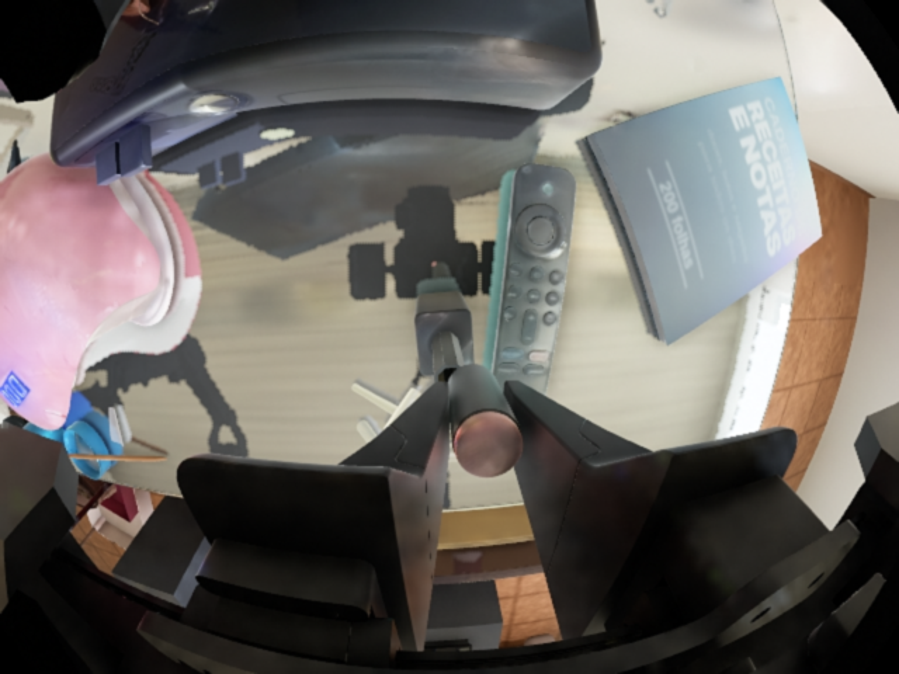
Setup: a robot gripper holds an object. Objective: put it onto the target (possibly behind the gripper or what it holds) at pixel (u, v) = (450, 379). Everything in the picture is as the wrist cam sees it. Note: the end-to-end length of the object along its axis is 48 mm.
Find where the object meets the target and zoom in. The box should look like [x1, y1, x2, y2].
[350, 310, 560, 520]
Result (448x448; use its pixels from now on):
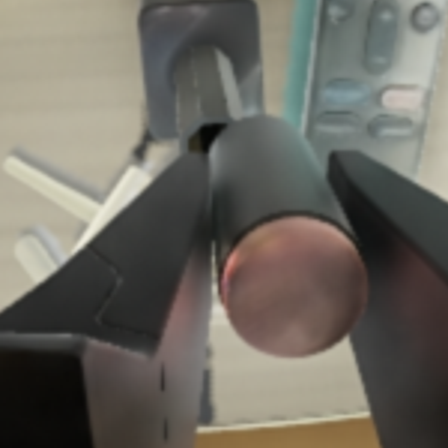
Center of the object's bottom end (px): [260, 166]
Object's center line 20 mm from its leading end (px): [272, 209]
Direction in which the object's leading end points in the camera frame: [-0.02, -0.16, 0.99]
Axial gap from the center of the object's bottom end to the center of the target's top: 11.7 mm
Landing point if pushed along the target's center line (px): [252, 136]
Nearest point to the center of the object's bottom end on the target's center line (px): [219, 179]
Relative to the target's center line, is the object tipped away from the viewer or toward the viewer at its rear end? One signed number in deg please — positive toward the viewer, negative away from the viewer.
10
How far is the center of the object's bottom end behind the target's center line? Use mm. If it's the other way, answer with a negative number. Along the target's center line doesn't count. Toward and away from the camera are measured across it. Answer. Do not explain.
-0.6
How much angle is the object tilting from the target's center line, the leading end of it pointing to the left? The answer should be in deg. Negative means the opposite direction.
0
